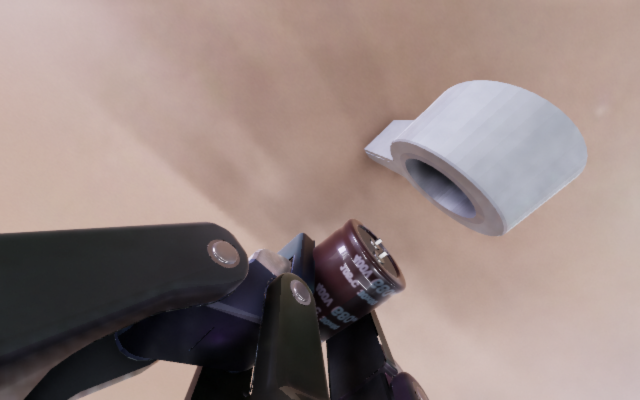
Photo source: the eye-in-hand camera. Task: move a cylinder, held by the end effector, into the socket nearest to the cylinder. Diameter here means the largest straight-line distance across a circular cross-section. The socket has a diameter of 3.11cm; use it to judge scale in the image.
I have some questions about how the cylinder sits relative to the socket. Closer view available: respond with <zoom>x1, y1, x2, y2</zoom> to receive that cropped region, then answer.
<zoom>260, 20, 640, 400</zoom>
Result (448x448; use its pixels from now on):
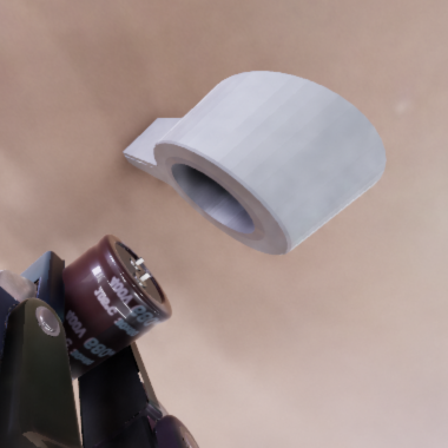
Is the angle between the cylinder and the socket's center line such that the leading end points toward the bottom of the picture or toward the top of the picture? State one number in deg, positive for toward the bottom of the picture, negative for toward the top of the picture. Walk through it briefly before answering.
Leading end at [145, 265]
30 mm back along its center line: [76, 317]
If it were straight, that would be at [76, 325]
The difference has a component of 6.6 px toward the top of the picture
At about 3.19 px/mm, that's 6.6 / 3.19 = 2.1 mm
Its rear end leans asin(2.1 / 30) = 4° that way, so its leading end points toward the bottom of the picture
Final answer: 4
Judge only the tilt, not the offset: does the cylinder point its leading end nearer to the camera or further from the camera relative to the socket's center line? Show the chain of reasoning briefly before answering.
If it were straight, the cylinder would be seen about 93° from end-on
It's seen about 100° from end-on
Its rear end leans 100 - 93 = 7° further from the camera, so its leading end points nearer to the camera
Final answer: nearer
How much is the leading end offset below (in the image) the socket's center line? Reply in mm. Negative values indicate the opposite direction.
2.9
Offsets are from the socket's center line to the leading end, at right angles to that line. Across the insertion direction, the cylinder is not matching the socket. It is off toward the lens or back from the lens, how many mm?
Toward the lens, 7.1 mm.
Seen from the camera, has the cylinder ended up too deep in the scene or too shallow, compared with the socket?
Too shallow
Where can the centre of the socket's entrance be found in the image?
[208, 198]
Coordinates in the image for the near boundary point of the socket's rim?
[220, 185]
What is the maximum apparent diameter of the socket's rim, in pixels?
105
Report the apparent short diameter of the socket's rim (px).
30
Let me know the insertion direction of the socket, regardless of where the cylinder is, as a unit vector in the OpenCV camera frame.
[0.71, -0.69, -0.14]
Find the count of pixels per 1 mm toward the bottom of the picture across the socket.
3.3
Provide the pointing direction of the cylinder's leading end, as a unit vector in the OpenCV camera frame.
[0.71, -0.65, -0.27]
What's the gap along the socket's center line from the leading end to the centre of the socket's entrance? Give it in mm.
29.3 mm
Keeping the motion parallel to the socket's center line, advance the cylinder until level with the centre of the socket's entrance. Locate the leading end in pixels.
[221, 199]
